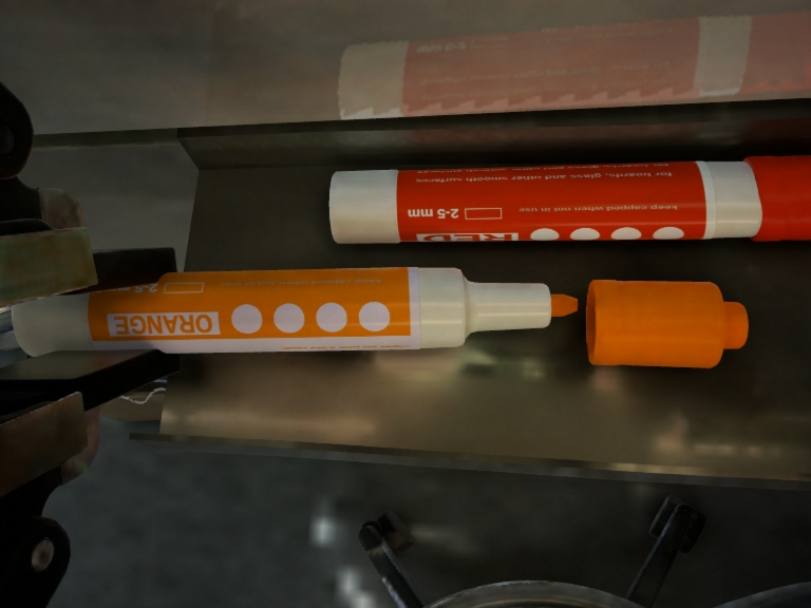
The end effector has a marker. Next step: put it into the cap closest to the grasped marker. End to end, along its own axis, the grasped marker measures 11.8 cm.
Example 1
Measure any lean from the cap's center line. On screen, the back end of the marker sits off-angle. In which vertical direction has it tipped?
Down
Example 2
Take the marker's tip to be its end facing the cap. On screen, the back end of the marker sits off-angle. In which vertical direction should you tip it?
Up
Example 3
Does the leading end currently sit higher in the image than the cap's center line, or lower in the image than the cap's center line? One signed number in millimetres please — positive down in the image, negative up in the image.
-3.7
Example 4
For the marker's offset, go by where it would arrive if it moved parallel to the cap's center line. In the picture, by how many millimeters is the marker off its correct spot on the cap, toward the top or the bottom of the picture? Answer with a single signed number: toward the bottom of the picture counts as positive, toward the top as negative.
-3.7 mm
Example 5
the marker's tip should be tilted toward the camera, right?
yes
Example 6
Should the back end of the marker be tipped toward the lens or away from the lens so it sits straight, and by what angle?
Away from the lens, 8.9°
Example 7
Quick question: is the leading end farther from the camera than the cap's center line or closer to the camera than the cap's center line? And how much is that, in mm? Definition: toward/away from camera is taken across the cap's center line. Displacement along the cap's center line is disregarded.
closer, 0.4 mm
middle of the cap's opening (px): [591, 322]
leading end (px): [576, 304]
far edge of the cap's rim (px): [587, 321]
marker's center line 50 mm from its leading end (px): [340, 312]
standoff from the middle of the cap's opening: 3.0 mm
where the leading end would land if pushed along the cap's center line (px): [591, 304]
